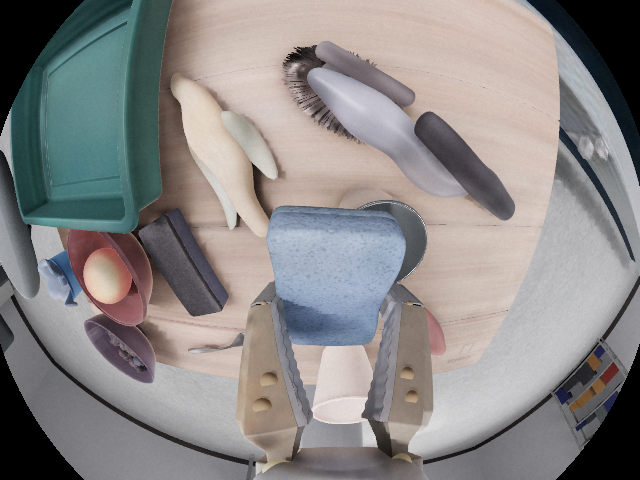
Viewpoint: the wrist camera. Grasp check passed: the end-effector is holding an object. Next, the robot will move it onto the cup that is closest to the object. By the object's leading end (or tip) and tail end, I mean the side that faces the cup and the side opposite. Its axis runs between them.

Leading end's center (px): [332, 282]
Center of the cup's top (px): [382, 248]
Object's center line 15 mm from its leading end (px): [333, 301]
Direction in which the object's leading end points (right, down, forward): [0.01, -0.65, 0.76]
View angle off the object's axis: 51 degrees
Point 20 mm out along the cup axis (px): [390, 263]
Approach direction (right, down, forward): [0.01, -0.43, 0.90]
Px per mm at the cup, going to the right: 1.5
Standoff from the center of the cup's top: 16.3 mm
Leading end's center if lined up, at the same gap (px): [388, 260]
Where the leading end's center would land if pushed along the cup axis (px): [331, 268]
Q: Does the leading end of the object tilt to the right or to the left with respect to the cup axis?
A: Right
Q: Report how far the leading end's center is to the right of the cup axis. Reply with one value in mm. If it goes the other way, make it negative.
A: -36.9
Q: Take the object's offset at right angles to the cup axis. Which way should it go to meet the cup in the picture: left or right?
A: Right
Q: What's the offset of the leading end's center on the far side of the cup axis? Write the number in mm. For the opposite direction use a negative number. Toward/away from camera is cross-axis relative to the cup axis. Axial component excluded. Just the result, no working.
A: 4.6
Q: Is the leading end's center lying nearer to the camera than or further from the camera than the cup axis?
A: Further
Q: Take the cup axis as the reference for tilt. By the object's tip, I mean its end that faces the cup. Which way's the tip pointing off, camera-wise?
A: Toward the camera.
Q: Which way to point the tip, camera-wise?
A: Away from the camera.
